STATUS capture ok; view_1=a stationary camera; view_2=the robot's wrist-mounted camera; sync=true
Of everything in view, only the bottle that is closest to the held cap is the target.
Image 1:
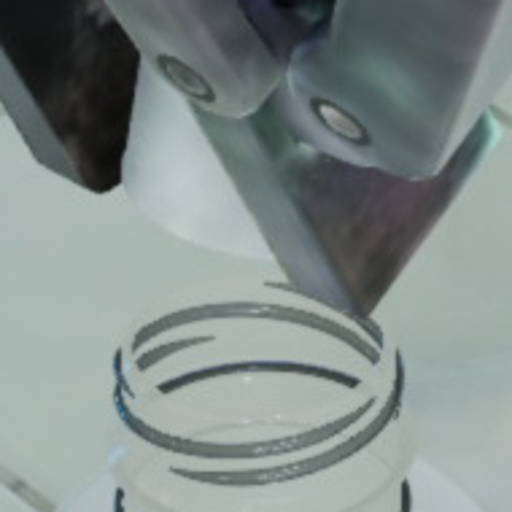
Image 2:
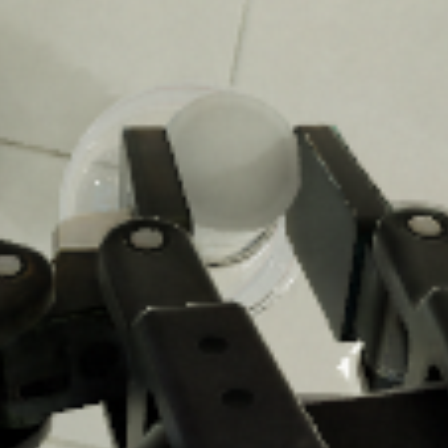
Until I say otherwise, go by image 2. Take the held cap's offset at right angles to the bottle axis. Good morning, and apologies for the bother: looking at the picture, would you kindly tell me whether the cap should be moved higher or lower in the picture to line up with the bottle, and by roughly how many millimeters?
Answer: Lower, by 4 mm
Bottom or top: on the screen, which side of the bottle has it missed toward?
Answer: top
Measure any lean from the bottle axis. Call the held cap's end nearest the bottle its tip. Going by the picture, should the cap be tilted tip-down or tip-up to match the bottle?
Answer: tip-up
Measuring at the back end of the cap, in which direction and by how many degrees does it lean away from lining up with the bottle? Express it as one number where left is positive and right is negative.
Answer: -3.6°
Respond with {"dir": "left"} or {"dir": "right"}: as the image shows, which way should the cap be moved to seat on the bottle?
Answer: {"dir": "right"}
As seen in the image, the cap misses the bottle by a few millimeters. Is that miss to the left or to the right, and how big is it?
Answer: To the left, 2 mm
